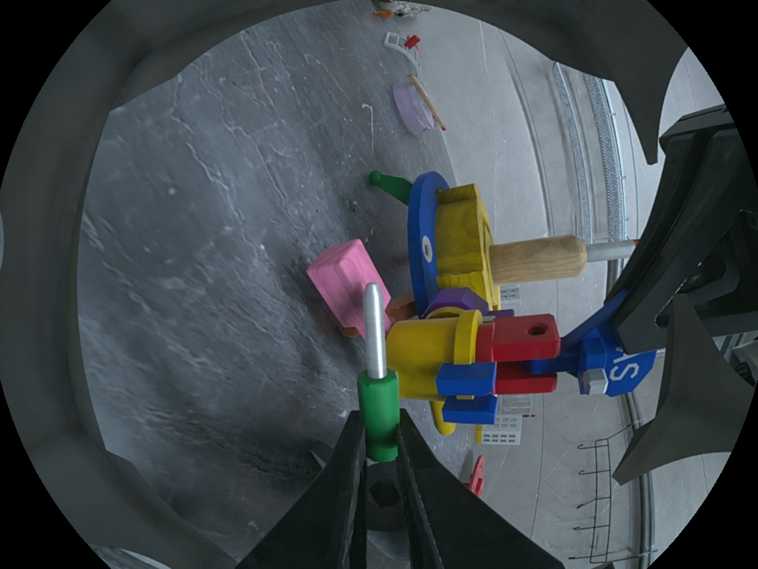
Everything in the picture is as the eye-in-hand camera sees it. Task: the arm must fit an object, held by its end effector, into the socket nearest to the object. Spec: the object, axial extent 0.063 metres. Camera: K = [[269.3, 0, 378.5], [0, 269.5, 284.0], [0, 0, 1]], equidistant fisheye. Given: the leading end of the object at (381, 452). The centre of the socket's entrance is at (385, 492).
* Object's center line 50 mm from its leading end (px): (374, 325)
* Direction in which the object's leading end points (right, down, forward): [0.05, 0.99, 0.13]
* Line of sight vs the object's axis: 47°
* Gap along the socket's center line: 27.8 mm
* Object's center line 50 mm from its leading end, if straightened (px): (335, 339)
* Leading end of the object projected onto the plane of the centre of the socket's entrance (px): (398, 487)
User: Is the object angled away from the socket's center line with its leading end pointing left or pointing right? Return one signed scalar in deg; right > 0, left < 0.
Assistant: -14
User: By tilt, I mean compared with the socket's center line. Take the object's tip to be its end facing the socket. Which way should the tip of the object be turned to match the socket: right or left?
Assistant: Right
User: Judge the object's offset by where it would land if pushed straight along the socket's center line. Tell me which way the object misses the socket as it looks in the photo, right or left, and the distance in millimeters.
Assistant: Right, 6.3 millimeters
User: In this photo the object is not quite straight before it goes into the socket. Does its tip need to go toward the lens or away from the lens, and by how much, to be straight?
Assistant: Away from the lens, 4°
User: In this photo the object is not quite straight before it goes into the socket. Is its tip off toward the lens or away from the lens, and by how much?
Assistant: Toward the lens, 4°
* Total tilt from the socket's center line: 15°
